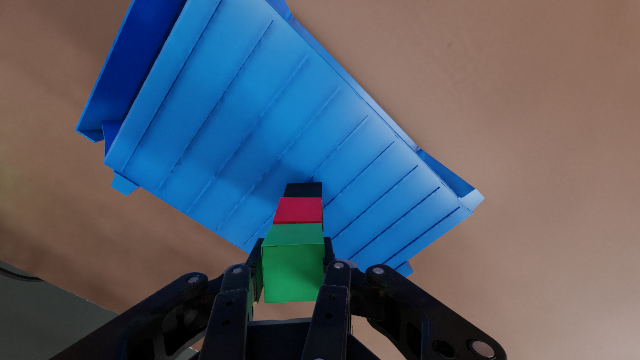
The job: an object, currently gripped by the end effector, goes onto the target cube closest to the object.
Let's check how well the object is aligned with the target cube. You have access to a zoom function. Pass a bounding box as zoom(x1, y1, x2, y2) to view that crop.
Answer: zoom(240, 170, 390, 320)
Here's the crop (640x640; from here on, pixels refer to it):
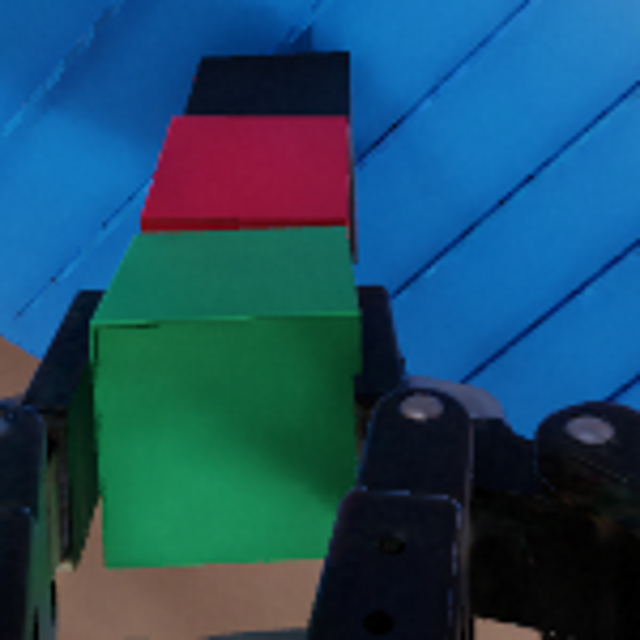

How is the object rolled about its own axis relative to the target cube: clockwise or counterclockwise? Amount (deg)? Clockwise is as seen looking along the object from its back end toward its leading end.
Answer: Counterclockwise, 1°

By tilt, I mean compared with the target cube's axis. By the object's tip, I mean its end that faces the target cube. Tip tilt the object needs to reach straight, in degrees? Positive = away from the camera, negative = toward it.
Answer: -17°

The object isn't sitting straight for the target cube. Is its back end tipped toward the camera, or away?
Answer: Toward

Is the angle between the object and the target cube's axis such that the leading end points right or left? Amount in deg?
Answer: 0°

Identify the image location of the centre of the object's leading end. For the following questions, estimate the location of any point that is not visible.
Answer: x=244, y=329

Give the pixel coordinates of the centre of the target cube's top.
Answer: x=247, y=302

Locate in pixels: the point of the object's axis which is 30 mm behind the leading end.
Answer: x=232, y=423

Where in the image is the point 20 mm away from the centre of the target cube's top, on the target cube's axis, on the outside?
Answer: x=236, y=387

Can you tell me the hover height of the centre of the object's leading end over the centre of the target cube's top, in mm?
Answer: 6.9 mm

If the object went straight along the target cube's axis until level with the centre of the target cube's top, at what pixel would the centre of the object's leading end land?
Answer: x=248, y=302

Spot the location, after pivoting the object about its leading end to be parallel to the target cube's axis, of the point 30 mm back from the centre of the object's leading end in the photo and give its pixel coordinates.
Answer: x=225, y=476

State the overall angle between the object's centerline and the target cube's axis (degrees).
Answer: 17°
